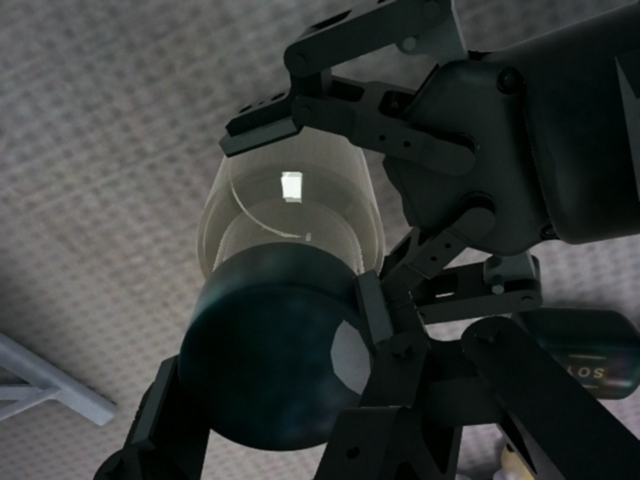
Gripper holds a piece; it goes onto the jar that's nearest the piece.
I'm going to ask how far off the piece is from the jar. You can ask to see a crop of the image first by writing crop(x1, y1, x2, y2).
crop(150, 160, 470, 480)
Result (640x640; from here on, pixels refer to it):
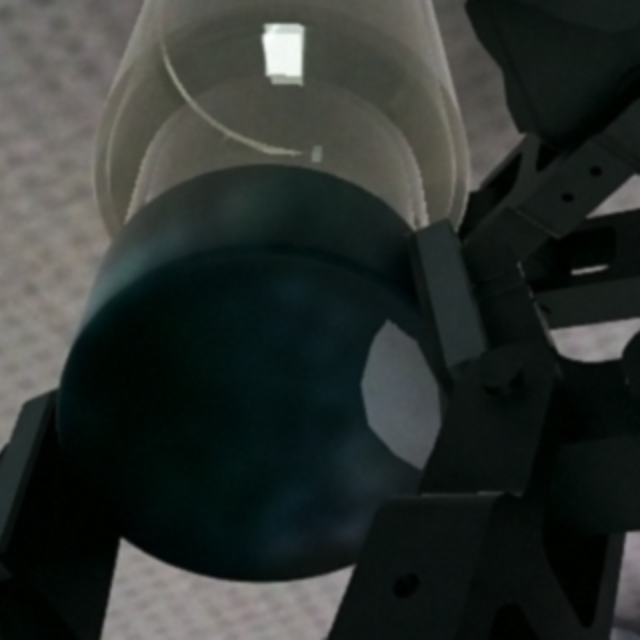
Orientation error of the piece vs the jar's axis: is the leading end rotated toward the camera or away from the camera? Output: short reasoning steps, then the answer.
If it were straight, the piece would be seen about 39° from end-on
It's seen about 33° from end-on
Its back end leans 39 - 33 = 6° toward the camera, so its leading end points away from the camera
Answer: away
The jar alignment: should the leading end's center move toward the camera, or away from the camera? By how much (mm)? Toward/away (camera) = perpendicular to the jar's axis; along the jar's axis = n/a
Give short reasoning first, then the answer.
Leading end at (268, 324), jar at (275, 287)
Gap along the axis ≈ 6.0 mm
Pushed straight on, it lands at (269, 302)
Its miss has a component of 15.8 px away from the camera
Scale that way ≈ 4.61 px/mm
Offset = 15.8 / 4.61 = 3.4 mm
Answer: 3.4 mm toward
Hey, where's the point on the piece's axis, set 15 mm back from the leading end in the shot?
(266, 377)
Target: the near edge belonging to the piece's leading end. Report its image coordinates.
(277, 163)
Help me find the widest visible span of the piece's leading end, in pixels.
354
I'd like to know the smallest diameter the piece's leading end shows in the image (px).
301
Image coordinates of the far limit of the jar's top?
(268, 407)
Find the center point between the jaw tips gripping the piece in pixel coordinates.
(261, 362)
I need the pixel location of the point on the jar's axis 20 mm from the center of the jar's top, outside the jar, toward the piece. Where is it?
(271, 365)
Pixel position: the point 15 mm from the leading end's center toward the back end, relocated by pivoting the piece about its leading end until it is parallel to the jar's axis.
(264, 386)
